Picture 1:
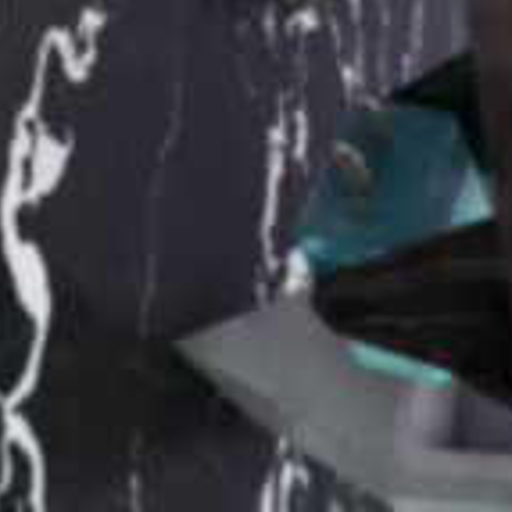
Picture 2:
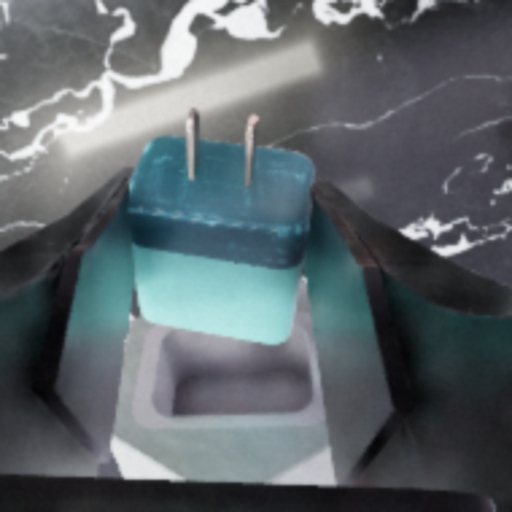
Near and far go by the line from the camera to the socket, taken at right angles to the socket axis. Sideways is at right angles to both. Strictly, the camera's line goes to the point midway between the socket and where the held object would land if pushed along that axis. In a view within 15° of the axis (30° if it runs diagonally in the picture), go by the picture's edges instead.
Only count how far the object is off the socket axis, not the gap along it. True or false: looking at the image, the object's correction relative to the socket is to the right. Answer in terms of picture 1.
True
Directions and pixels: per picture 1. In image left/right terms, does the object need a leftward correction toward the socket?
No
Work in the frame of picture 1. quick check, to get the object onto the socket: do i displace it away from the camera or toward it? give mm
toward the camera, 1.7 mm
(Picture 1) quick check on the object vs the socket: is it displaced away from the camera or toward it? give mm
away from the camera, 1.7 mm
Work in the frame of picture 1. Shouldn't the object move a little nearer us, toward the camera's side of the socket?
Yes
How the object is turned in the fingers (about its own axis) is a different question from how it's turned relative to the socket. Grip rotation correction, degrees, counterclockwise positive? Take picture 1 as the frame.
+10°
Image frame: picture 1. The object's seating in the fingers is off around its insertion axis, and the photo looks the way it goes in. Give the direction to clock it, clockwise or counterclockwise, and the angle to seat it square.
counterclockwise, 10°
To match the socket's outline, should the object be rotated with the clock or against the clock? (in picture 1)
against
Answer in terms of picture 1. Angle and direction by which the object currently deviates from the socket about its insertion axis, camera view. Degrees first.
9° clockwise
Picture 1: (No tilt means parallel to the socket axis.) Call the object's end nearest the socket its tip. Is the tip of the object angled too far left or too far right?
Too far left
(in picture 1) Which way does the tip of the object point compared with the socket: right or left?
Left
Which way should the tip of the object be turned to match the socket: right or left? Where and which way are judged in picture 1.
Right
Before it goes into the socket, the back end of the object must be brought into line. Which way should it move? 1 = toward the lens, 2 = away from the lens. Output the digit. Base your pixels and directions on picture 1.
1
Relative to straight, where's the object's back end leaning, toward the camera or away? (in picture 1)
It's leaning away from the camera.
